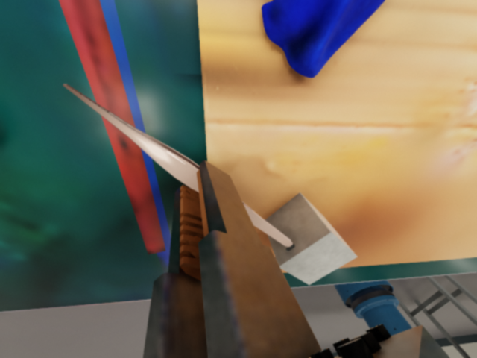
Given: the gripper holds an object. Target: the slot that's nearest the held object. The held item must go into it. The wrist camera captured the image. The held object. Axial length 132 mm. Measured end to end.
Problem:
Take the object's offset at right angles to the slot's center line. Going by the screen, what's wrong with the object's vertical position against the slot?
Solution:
It's high

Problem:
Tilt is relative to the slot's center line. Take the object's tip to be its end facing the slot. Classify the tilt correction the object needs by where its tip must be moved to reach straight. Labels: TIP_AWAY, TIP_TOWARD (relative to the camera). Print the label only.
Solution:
TIP_AWAY
